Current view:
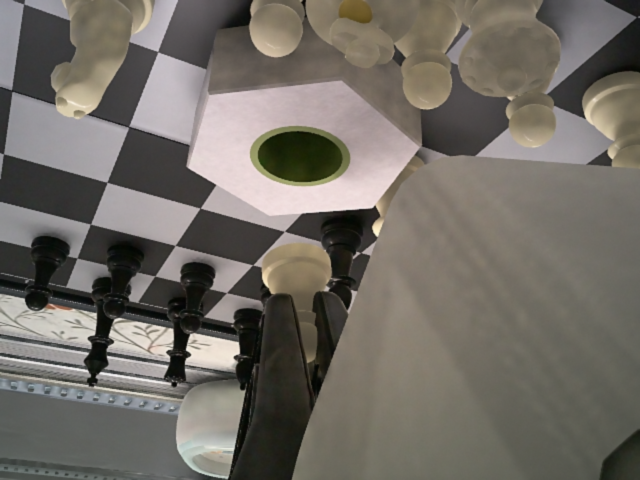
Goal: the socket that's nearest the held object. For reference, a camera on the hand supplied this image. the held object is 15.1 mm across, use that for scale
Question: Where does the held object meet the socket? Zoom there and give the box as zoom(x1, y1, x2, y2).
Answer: zoom(140, 70, 430, 360)
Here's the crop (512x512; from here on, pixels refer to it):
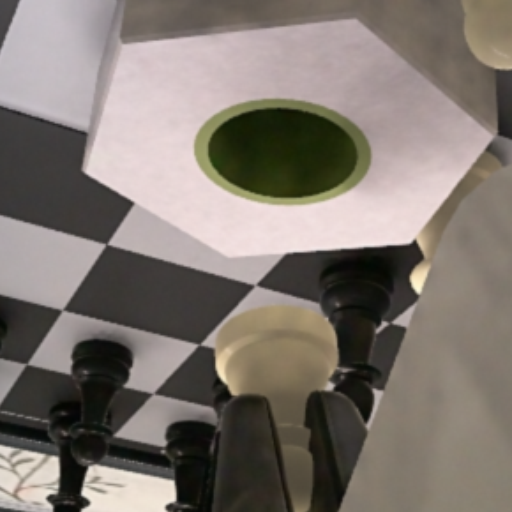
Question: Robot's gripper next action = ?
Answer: Swing the held object's back end 6 degrees to the left and 8 degrees further from the camera, pivoting on its leading end. Move the held object 1.07 cm nearer to the camera. Then slide it straight in.
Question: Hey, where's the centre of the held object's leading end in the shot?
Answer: (275, 339)
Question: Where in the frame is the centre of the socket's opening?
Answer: (282, 155)
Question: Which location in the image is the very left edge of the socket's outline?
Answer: (207, 150)
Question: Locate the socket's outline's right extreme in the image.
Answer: (357, 160)
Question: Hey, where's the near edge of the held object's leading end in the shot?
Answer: (277, 303)
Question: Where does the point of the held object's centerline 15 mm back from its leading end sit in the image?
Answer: (282, 445)
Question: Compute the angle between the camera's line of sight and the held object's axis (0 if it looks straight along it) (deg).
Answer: 55 degrees
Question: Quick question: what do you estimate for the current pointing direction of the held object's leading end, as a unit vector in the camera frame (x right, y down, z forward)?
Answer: [-0.08, -0.80, 0.60]
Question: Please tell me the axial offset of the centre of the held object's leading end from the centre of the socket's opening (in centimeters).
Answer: 2.04 cm
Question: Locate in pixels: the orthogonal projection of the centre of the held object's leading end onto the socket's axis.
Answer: (273, 297)
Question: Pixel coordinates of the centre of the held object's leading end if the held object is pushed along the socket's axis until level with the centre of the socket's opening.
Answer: (283, 204)
